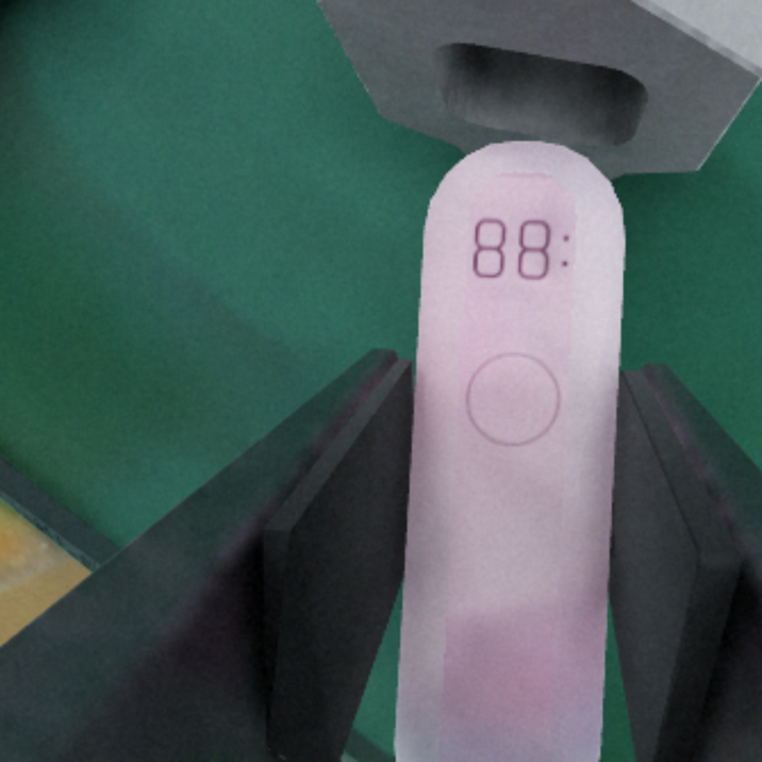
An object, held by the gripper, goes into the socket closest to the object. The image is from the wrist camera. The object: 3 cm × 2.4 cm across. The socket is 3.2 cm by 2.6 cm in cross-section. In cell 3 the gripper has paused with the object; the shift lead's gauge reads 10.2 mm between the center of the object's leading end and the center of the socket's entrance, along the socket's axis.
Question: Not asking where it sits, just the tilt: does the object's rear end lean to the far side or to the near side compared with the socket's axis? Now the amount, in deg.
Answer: near side, 15°
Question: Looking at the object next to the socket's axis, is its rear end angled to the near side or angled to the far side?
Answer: near side
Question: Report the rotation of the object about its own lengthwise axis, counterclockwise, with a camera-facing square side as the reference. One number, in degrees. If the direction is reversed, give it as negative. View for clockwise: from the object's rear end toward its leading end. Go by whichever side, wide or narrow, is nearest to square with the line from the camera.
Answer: 3
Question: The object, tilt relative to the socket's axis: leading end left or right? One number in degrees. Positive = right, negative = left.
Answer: -5
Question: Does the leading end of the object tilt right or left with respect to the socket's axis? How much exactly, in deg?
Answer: left, 5°
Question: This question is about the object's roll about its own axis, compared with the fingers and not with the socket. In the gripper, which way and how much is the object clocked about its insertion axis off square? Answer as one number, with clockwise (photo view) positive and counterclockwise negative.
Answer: -2°
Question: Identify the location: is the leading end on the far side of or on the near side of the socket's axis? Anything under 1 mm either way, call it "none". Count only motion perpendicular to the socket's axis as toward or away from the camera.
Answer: none
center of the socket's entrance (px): (539, 101)
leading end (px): (529, 173)
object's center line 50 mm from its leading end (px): (513, 485)
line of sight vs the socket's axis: 68°
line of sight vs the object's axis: 57°
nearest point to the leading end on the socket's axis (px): (528, 173)
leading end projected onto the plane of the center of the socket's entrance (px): (540, 101)
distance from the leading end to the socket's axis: 0.2 mm
